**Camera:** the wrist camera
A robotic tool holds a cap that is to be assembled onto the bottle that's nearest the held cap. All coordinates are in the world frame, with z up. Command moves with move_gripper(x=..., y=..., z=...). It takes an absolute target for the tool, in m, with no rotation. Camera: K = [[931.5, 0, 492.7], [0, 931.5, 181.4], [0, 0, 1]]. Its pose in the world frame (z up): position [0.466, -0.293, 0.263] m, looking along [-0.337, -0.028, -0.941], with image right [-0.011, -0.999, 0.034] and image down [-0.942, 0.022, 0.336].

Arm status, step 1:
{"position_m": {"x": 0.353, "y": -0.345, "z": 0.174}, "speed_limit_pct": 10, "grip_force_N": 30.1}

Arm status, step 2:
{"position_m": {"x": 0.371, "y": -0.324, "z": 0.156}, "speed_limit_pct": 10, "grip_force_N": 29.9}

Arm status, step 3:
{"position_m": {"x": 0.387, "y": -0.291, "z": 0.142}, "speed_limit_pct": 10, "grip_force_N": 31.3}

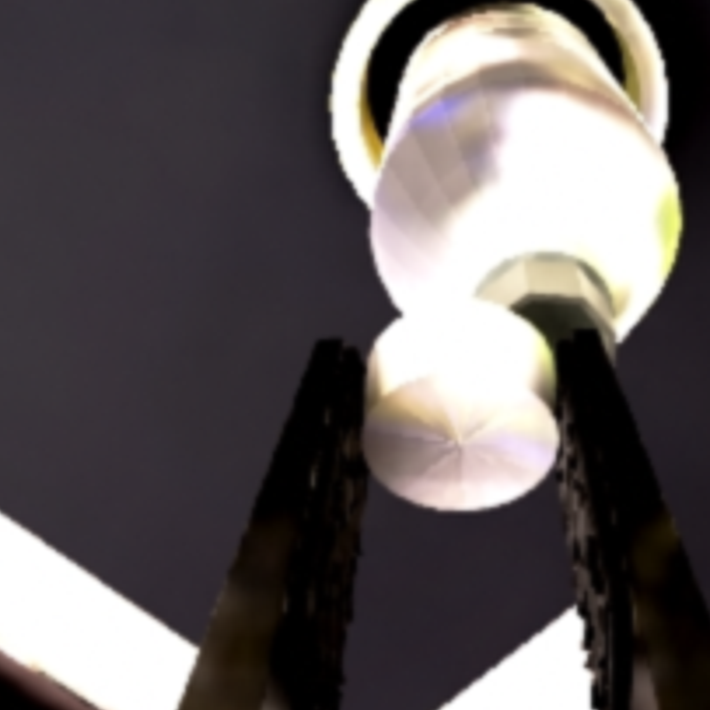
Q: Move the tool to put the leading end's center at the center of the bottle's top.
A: move_gripper(x=0.385, y=-0.305, z=0.136)
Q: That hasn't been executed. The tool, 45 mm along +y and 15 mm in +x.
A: move_gripper(x=0.402, y=-0.246, z=0.142)
